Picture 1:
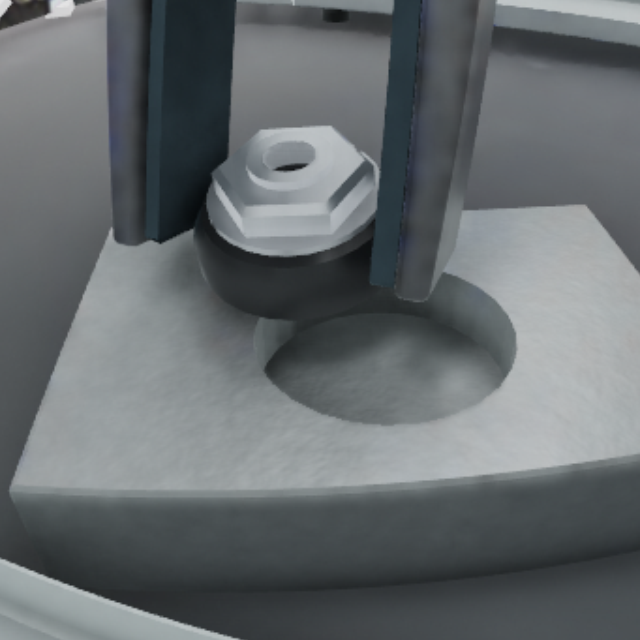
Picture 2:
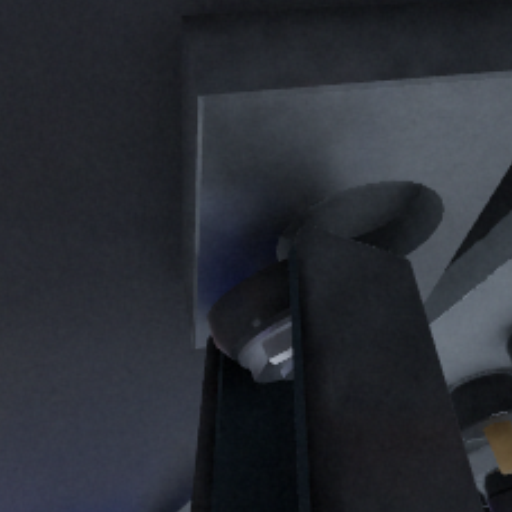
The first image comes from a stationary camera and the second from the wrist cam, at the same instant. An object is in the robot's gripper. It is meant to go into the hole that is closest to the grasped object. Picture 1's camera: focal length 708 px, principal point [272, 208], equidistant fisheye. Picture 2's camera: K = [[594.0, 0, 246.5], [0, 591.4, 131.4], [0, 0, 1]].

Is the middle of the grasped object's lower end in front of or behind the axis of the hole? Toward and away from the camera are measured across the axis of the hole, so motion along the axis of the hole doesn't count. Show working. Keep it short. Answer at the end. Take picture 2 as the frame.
Picture 2: leading end at [277, 292], hole at [360, 234]
Picture 1: leading end at [301, 241], hole at [385, 332]
Let g be the gap along the axis, d the offset away from picture 2's camera, and s the offset to the right in picture 2
s ≈ -18.7 mm
In picture 2 it looks 5.1 mm out along the axis: 0.88 g + 0.48 d + 0.04 s = 5.1
In picture 1 it looks -12.4 mm across the axis (right is positive): -0.89 d + 0.45 s = -12.4
Solving: g = 4.2 mm, d = 4.5 mm
Final answer: behind
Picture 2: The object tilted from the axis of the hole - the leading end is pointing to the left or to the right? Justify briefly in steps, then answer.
Leading end at [277, 292]
10 mm back along its center line: [299, 339]
If it were straight, that would be at [289, 340]
The difference has a component of 9.5 px to the right
At about 5.38 px/mm, that's 9.5 / 5.38 = 1.8 mm
Its rear end leans asin(1.8 / 10) = 10° that way, so its leading end points to the left
Final answer: left
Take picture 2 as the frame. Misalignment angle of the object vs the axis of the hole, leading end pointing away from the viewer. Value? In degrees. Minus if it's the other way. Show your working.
If it were straight, the object would be seen about 64° from end-on
It's seen about 72° from end-on
Its rear end leans 72 - 64 = 8° away from the viewer, so its leading end points toward the viewer
Final answer: -8
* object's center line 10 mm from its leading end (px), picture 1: [293, 186]
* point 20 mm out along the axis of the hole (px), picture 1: [390, 188]
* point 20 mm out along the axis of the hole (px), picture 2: [397, 332]
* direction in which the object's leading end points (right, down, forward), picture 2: [-0.39, -0.74, 0.54]
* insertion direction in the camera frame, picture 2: [-0.20, -0.73, 0.66]
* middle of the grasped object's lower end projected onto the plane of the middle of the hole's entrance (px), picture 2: [272, 272]
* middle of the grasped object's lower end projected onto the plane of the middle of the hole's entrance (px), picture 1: [302, 267]
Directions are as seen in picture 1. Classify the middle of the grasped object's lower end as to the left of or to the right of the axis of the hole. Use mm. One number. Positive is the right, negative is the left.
-11.2
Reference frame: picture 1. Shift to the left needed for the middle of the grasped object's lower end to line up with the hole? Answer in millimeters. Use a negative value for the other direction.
-11.2
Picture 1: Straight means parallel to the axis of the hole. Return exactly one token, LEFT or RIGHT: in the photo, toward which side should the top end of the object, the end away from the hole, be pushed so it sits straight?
RIGHT
